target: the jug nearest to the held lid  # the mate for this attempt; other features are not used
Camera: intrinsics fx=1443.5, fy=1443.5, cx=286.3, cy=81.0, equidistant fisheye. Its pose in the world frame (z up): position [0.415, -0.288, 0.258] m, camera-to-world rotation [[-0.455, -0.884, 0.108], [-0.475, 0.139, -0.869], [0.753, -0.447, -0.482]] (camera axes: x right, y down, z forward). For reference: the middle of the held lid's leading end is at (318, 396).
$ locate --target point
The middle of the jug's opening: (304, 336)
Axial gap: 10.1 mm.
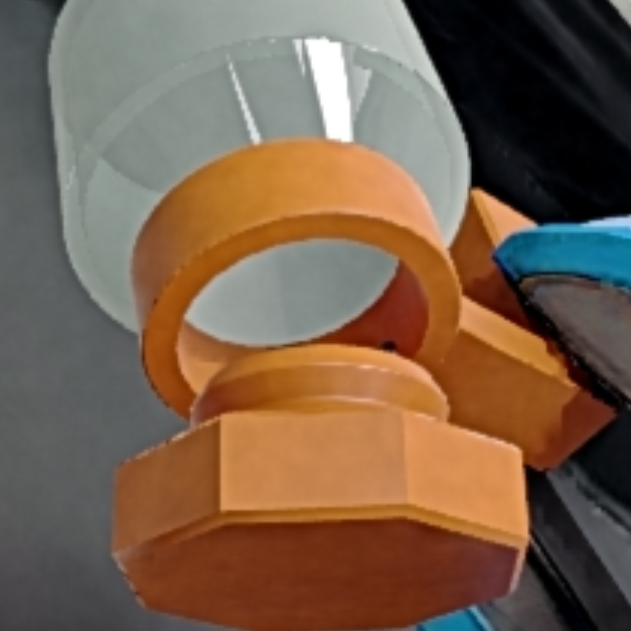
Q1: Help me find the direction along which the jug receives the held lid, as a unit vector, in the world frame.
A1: [0.67, -0.69, -0.27]

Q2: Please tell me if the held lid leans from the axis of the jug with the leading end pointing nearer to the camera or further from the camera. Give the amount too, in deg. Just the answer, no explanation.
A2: 15.7 deg nearer

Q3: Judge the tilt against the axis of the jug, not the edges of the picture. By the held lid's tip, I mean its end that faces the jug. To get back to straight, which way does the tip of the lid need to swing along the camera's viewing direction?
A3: Away from the camera

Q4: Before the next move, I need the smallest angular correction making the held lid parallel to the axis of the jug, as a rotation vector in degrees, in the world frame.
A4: [12, 14, -7]

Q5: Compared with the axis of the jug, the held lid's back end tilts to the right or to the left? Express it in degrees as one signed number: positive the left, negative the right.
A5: 12.4

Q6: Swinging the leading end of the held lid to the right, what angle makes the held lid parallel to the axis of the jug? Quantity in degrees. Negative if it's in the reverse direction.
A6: -12.4

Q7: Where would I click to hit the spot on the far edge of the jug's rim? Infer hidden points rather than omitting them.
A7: (326, 416)

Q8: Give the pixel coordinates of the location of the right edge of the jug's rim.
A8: (429, 301)

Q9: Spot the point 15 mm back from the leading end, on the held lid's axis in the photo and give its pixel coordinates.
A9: (322, 516)

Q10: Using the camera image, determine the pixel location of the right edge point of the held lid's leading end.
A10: (441, 387)

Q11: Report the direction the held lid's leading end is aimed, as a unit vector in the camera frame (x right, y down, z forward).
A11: [-0.01, -0.80, 0.60]

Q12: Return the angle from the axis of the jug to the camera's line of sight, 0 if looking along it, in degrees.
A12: 46.6

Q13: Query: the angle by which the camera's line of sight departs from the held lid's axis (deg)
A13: 65.4

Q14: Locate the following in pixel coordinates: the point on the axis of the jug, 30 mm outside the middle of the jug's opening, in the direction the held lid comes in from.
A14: (357, 528)

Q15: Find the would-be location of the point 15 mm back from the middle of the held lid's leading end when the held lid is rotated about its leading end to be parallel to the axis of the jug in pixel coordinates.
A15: (345, 494)

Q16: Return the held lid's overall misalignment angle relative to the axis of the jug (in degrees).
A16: 19.9
